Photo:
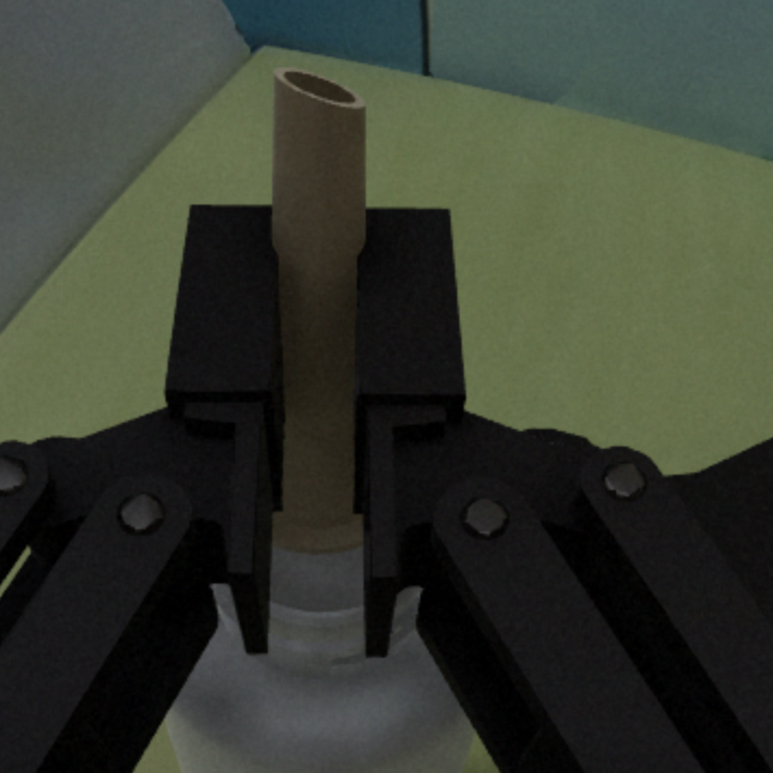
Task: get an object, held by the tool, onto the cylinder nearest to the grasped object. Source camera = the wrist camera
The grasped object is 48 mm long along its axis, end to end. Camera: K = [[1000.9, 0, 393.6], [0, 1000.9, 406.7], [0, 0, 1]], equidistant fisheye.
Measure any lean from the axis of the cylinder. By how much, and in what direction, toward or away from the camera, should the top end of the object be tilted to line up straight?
4° away from the camera

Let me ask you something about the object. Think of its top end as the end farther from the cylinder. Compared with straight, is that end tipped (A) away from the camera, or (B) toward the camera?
B

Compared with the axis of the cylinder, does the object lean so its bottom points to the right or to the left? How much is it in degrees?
0 deg

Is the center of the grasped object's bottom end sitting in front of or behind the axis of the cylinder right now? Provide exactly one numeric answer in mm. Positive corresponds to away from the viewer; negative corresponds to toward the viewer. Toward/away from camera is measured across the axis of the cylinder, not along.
+7

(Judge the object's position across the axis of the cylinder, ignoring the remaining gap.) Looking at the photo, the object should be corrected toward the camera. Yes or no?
Yes
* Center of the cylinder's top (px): (321, 522)
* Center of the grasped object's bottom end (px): (318, 466)
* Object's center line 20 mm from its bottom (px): (318, 336)
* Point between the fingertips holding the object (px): (318, 254)
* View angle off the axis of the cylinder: 36 deg
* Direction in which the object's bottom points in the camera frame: [-0.06, 0.63, 0.78]
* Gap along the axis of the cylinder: 1 mm
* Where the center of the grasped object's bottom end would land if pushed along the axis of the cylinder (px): (318, 473)
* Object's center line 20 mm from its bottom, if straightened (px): (319, 326)
